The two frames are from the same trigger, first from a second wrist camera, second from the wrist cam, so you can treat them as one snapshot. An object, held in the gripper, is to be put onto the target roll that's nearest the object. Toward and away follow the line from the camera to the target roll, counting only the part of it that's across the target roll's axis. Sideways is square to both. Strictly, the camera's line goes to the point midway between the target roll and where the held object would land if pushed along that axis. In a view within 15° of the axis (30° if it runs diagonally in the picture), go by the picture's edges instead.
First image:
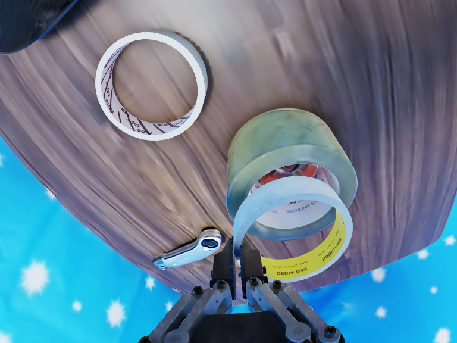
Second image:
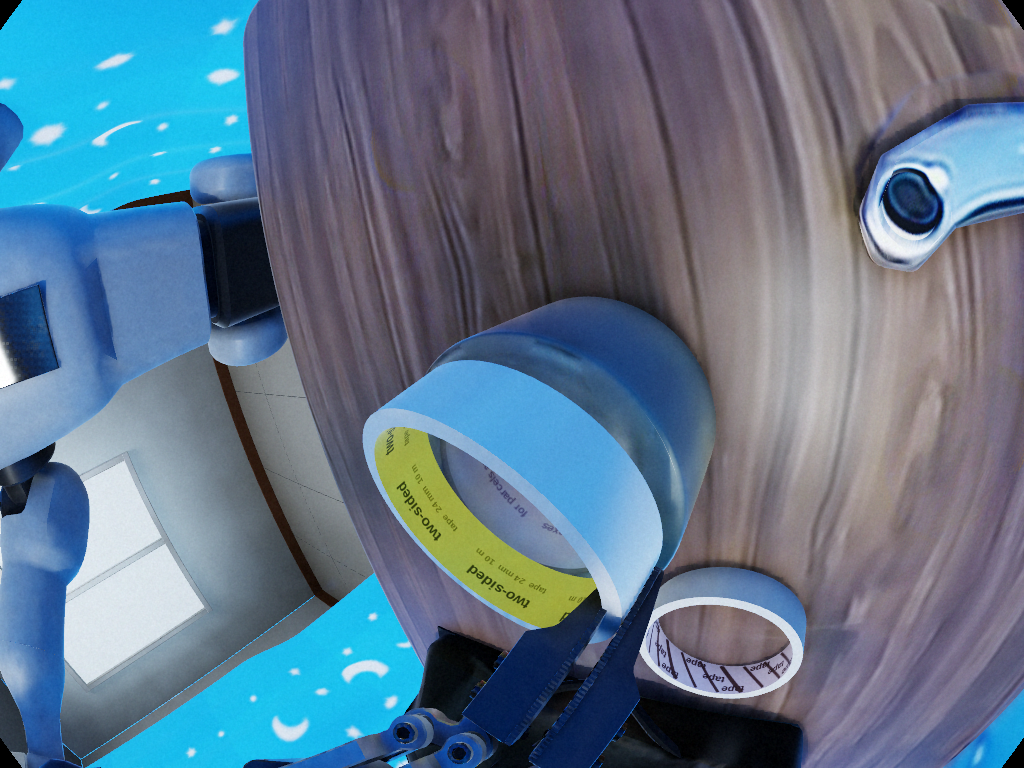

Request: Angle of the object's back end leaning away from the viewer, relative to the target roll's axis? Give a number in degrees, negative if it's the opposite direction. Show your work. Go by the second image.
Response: If it were straight, the object would be seen about 48° from end-on
It's seen about 61° from end-on
Its back end leans 61 - 48 = 13° away from the viewer, so its leading end points toward the viewer
Final answer: 13
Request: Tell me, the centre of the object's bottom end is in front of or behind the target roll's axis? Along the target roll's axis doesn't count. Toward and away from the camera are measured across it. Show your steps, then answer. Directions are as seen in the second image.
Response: The second image: leading end at x=522, y=491, target roll at x=526, y=489
The first image: leading end at x=289, y=225, target roll at x=294, y=202
Let g be the gap along the axis, d the offset away from the second image's camera, and s the offset to the right in the second image
s ≈ -0.3 mm
In the second image it looks 1.5 mm out along the axis: 0.73 g + 0.68 d = 1.5
In the first image it looks 17.9 mm out along the axis: 0.75 g - 0.52 d - 0.41 s = 17.9
Solving: g = 14.5 mm, d = -13.3 mm
Final answer: In front
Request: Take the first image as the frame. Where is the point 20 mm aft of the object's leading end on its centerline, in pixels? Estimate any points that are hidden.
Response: x=294, y=242
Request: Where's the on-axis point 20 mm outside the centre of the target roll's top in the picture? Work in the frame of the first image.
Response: x=298, y=221
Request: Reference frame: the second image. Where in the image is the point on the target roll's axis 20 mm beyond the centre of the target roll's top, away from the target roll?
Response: x=495, y=520
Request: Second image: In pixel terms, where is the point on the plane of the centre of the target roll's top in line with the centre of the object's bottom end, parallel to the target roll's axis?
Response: x=544, y=469
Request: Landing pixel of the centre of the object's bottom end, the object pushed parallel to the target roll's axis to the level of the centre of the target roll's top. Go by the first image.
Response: x=287, y=213
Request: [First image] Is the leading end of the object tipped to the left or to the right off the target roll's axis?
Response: Left
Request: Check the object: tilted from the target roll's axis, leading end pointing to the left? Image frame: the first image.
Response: Yes
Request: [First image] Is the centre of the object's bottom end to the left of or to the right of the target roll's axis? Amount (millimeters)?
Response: Left, 7.8 mm
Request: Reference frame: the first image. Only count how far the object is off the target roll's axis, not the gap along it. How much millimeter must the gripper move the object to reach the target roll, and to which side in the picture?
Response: 7.8 mm to the right
